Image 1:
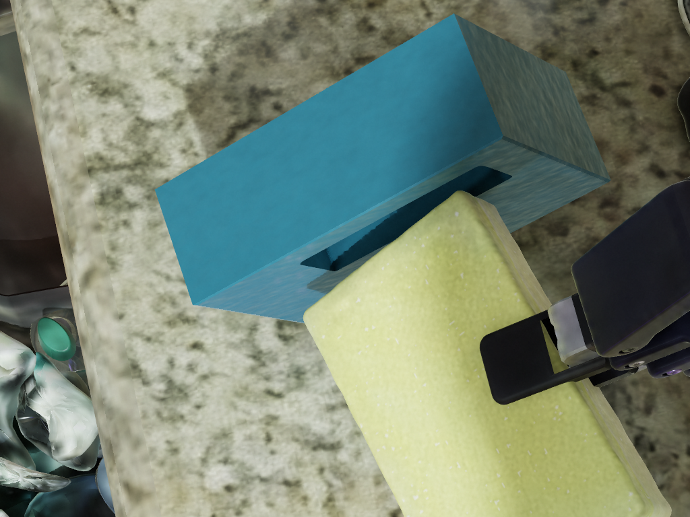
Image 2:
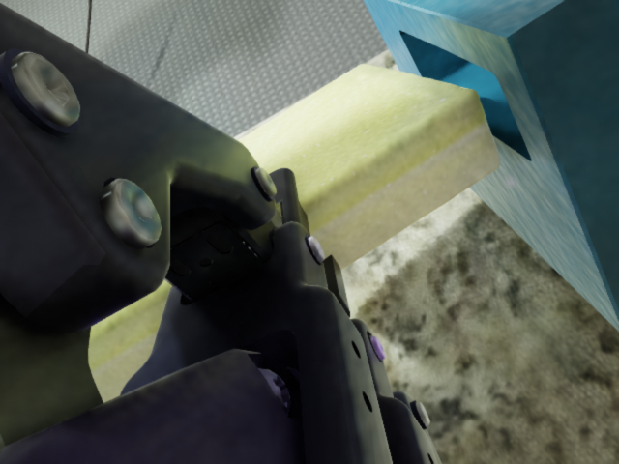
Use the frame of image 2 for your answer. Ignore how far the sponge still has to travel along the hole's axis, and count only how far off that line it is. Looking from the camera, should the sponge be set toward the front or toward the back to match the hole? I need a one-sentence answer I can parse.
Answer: It should be set toward the front.
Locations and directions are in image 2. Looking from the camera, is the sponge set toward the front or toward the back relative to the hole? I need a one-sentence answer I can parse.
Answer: It is set toward the back.
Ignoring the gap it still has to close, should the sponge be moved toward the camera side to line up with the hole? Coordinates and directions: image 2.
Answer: Yes
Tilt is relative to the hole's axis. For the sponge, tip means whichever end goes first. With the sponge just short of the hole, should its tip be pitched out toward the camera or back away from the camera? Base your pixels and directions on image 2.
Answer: Out toward the camera
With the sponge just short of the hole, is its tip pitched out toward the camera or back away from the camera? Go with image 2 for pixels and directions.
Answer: Back away from the camera
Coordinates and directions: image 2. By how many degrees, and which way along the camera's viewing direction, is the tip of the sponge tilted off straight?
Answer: 11° away from the camera
